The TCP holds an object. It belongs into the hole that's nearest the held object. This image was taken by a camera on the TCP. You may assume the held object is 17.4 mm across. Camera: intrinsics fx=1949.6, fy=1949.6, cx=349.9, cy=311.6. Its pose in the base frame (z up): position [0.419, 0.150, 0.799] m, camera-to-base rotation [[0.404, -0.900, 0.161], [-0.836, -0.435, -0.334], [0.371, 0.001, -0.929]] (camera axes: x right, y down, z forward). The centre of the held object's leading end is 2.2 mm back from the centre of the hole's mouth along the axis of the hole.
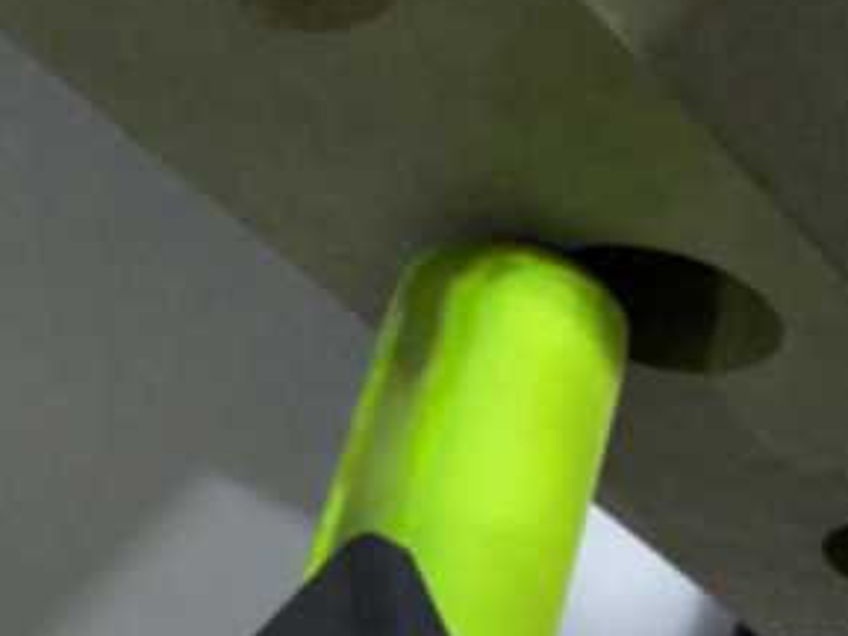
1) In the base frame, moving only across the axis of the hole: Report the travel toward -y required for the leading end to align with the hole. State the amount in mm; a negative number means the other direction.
8.8
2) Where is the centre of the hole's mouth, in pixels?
(655, 311)
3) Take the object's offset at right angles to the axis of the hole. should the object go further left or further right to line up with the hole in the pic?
further right
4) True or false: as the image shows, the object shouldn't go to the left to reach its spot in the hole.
True
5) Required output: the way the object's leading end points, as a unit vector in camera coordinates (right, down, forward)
[0.28, -0.82, 0.50]
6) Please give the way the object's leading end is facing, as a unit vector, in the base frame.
[0.93, -0.05, -0.36]
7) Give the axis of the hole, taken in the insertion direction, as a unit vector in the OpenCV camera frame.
[0.28, -0.86, 0.42]
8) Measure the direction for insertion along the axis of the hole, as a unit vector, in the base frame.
[0.96, 0.00, -0.28]
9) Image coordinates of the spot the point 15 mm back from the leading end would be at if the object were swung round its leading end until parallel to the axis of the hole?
(463, 486)
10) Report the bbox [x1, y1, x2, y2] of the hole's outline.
[531, 244, 784, 373]
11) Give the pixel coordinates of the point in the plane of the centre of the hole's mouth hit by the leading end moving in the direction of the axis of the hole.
(524, 275)
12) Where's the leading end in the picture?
(516, 301)
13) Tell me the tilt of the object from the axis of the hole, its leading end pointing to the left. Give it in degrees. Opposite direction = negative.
0
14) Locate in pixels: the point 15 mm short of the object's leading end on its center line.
(465, 478)
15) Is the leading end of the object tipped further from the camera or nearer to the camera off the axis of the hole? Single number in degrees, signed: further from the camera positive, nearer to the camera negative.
6
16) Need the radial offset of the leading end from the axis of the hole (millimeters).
9.9
